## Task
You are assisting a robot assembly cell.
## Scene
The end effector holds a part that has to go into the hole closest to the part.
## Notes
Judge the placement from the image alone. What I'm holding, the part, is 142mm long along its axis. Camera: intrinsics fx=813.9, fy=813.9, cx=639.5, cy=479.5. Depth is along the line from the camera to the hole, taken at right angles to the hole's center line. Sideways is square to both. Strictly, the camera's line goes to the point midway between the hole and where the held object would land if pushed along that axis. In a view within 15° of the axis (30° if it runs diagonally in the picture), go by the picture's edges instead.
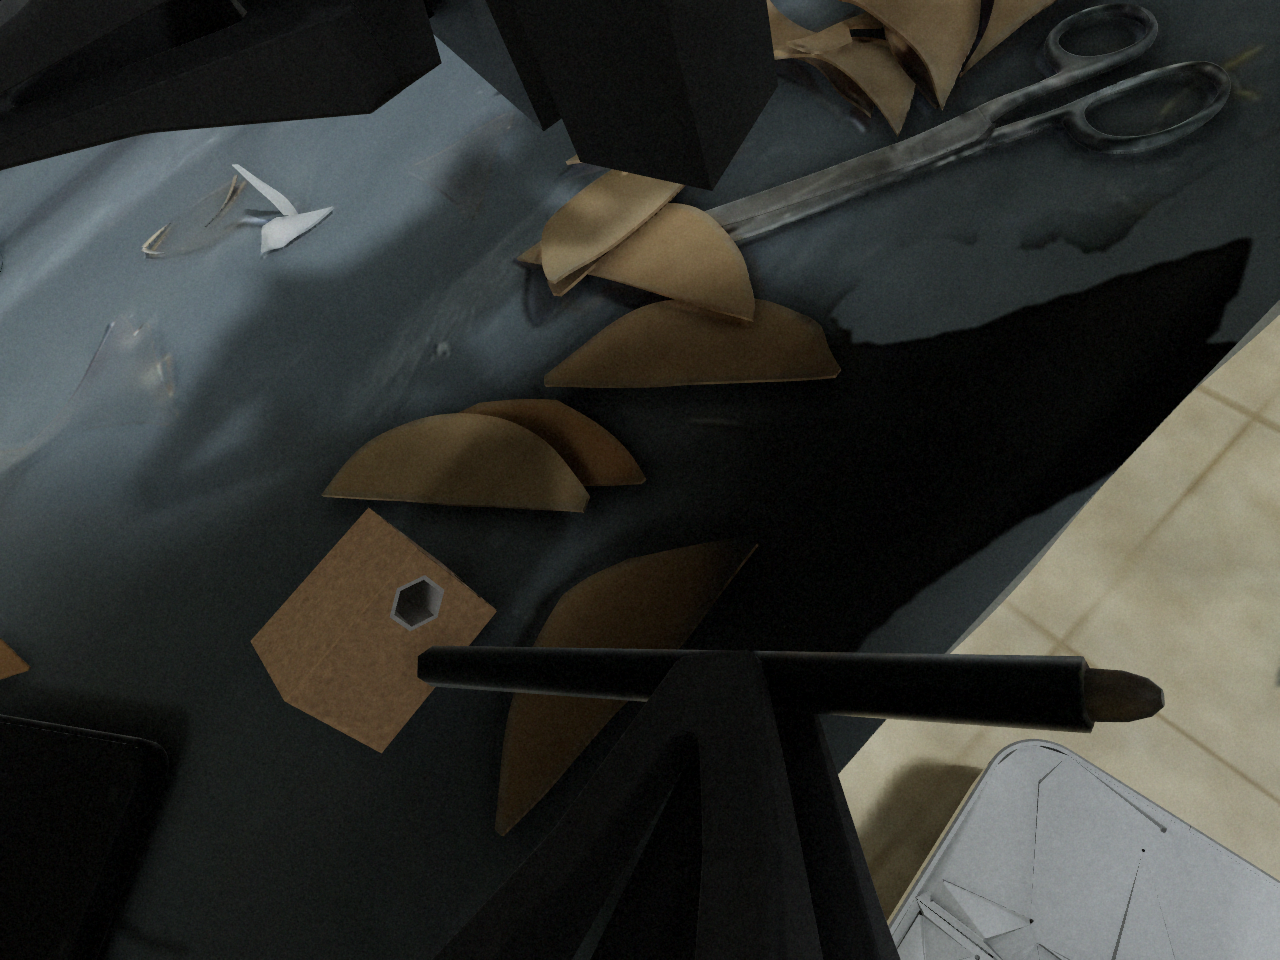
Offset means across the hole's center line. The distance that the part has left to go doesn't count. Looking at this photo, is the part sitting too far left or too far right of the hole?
It's sitting too far left.
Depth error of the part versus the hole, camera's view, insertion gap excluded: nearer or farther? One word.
farther
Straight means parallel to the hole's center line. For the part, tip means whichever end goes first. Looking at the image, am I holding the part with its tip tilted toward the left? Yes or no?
Yes
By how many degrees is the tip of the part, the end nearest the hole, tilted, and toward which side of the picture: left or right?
23.4° to the left
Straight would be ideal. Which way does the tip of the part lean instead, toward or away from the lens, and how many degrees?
Away from the lens, 8.5°
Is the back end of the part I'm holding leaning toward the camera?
Yes.
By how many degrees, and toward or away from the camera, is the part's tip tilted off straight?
8.5 degrees, away from the camera.
